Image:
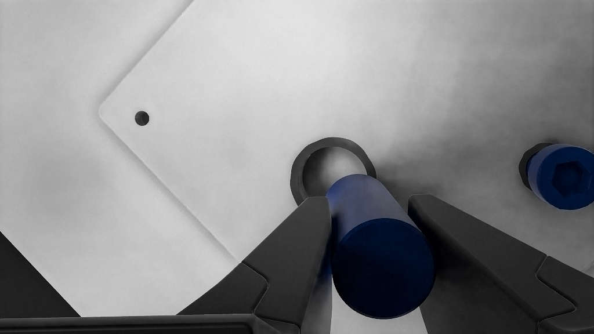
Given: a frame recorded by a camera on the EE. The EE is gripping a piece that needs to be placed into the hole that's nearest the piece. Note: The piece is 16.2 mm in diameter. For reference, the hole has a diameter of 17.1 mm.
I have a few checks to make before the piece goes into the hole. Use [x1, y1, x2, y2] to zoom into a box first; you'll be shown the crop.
[250, 100, 450, 300]
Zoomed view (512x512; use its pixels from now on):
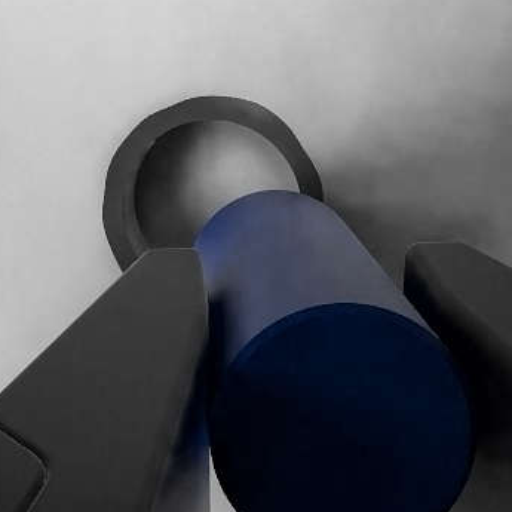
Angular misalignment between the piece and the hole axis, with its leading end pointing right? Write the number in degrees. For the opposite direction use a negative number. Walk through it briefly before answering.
Leading end at (274, 275)
30 mm back along its center line: (309, 356)
If it were straight, that would be at (252, 348)
The difference has a component of 57.2 px right
At about 13.78 px/mm, that's 57.2 / 13.78 = 4.2 mm
Its rear end leans asin(4.2 / 30) = 8° that way, so its leading end points left
So: -8
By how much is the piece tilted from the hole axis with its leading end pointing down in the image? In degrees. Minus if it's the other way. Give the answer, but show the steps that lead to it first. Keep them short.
Leading end at (274, 275)
30 mm back along its center line: (309, 356)
If it were straight, that would be at (252, 348)
The difference has a component of 6.9 px down in the image
At about 13.44 px/mm, that's 6.9 / 13.44 = 0.5 mm
Its rear end leans asin(0.5 / 30) = 1° that way, so its leading end points up in the image
So: -1
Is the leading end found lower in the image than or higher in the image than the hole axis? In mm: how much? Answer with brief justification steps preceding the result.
Leading end at (274, 275), hole at (211, 209)
Gap along the axis ≈ 2.8 mm
Pushed straight in, it lands at (276, 269)
Its miss has a component of 58.8 px down in the image
Scale that way ≈ 10.41 px/mm
Offset = 58.8 / 10.41 = 5.6 mm
So: 5.6 mm lower
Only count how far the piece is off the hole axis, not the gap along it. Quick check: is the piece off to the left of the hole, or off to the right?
It's off to the right.
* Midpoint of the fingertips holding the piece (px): (284, 312)
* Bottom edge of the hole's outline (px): (210, 298)
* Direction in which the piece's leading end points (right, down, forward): [0.02, -0.13, 0.99]
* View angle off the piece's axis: 12°
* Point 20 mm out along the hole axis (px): (187, 242)
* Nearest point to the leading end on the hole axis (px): (208, 213)
